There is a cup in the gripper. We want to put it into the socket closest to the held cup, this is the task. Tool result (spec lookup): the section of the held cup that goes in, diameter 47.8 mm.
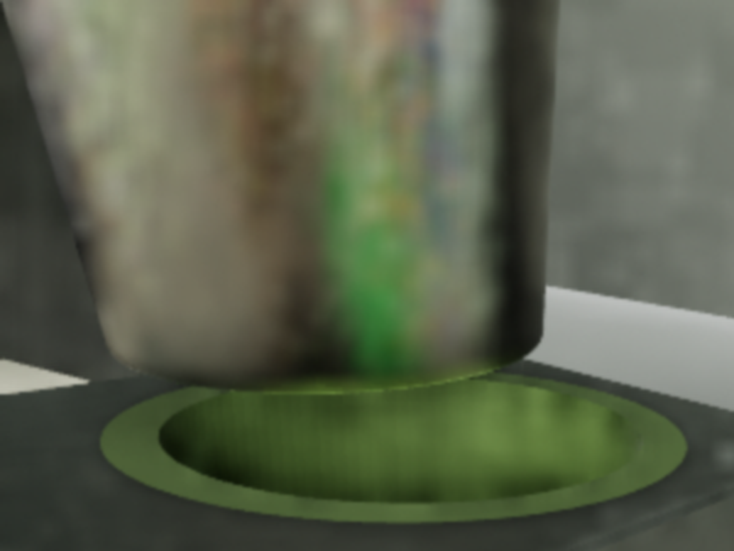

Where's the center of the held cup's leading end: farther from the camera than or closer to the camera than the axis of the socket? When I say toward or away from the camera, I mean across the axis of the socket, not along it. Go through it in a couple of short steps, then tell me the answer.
Leading end at (339, 342), socket at (415, 428)
Gap along the axis ≈ 7.4 mm
Pushed straight in, it lands at (343, 407)
Its miss has a component of 20.9 px farther from the camera
Scale that way ≈ 2.39 px/mm
Offset = 20.9 / 2.39 = 8.7 mm
Answer: Farther

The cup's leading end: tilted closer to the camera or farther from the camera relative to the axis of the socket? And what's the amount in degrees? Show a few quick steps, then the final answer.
If it were straight, the cup would be seen about 78° from end-on
It's seen about 77° from end-on
Its back end leans 78 - 77 = 1° closer to the camera, so its leading end points farther from the camera
Answer: 1° farther

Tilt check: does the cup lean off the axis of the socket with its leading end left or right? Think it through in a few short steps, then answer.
Leading end at (339, 342)
30 mm back along its center line: (304, 42)
If it were straight, that would be at (321, 43)
The difference has a component of 17.1 px left
At about 10.86 px/mm, that's 17.1 / 10.86 = 1.6 mm
Its back end leans asin(1.6 / 30) = 3° that way, so its leading end points right
Answer: Right
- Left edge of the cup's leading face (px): (112, 346)
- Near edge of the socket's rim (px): (426, 503)
